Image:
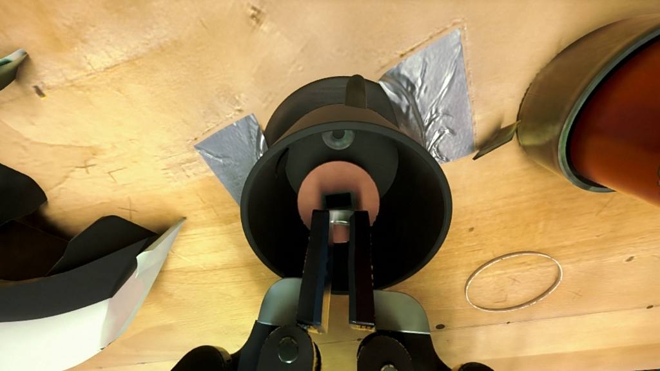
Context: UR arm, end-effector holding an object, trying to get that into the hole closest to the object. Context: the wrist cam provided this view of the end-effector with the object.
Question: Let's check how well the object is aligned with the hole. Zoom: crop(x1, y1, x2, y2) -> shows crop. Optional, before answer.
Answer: crop(300, 170, 400, 270)
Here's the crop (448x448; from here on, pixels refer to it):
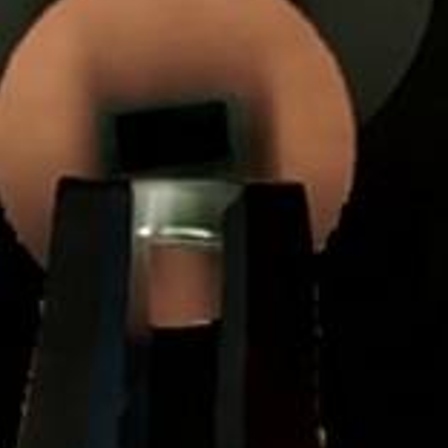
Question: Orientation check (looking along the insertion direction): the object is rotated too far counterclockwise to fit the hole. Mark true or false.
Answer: False
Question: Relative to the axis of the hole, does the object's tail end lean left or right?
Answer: left
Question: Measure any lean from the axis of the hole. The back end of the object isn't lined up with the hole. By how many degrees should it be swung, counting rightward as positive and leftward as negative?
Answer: +3.1°
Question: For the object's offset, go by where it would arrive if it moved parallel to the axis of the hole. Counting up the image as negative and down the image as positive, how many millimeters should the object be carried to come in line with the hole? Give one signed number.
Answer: -9 mm
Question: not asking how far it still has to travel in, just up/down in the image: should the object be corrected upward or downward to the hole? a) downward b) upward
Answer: b
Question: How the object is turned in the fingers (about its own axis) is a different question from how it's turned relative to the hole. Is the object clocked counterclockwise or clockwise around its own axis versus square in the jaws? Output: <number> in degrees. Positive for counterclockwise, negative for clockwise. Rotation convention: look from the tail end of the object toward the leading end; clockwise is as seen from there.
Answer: -2.5
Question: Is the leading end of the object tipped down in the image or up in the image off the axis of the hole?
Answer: down
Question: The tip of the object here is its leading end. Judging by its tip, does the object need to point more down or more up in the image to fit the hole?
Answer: up
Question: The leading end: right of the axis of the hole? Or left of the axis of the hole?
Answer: right
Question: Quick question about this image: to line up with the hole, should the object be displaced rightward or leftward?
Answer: It should be displaced leftward.
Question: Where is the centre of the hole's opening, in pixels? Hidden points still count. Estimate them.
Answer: (171, 142)
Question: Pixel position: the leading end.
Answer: (196, 226)
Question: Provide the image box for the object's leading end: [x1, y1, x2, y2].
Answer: [153, 202, 240, 251]
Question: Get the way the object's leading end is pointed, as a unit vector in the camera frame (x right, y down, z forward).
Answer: [0.10, 0.22, 0.97]
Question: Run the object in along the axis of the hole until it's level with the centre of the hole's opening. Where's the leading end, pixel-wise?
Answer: (195, 218)
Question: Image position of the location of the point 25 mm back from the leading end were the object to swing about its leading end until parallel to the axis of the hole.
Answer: (203, 278)
